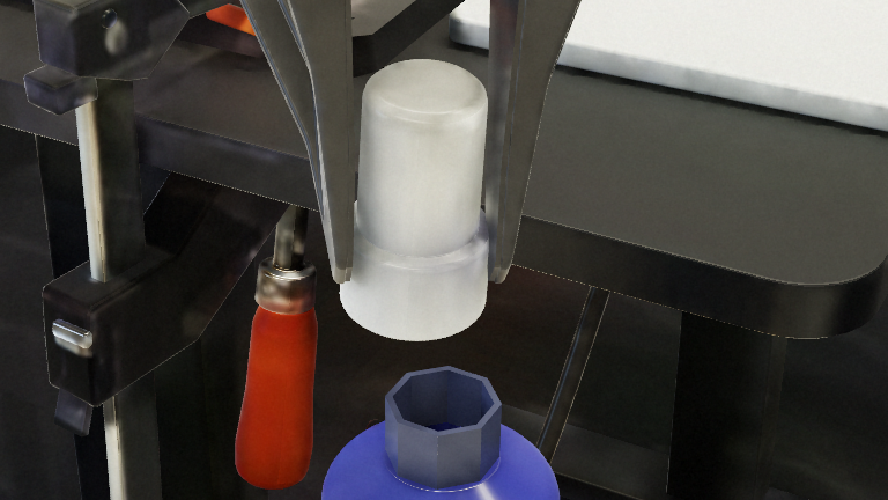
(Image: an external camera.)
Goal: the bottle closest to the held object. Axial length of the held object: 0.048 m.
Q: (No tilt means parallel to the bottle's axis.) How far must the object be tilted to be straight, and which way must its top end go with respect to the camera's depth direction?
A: 4 degrees, top end away from the camera
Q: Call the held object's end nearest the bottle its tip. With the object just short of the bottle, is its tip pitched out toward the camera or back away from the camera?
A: Back away from the camera
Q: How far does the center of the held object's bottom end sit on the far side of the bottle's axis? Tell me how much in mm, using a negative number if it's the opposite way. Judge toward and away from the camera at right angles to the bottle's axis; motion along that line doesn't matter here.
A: 0
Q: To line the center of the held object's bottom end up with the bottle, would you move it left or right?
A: Right
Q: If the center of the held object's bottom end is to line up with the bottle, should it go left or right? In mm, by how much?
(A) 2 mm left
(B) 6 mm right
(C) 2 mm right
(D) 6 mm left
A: B
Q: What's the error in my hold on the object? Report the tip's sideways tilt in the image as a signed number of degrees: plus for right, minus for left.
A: -2°
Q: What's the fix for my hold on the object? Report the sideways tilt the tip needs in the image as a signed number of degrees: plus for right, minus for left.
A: 2°
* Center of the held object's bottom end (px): [412, 295]
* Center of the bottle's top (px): [443, 399]
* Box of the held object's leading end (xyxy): [340, 252, 485, 342]
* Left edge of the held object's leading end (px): [338, 292]
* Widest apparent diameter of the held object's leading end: 146 px
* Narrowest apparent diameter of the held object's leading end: 90 px
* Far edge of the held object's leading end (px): [414, 252]
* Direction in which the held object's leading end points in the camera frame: [-0.05, 0.81, 0.59]
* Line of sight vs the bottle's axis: 53 degrees
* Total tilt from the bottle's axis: 4 degrees
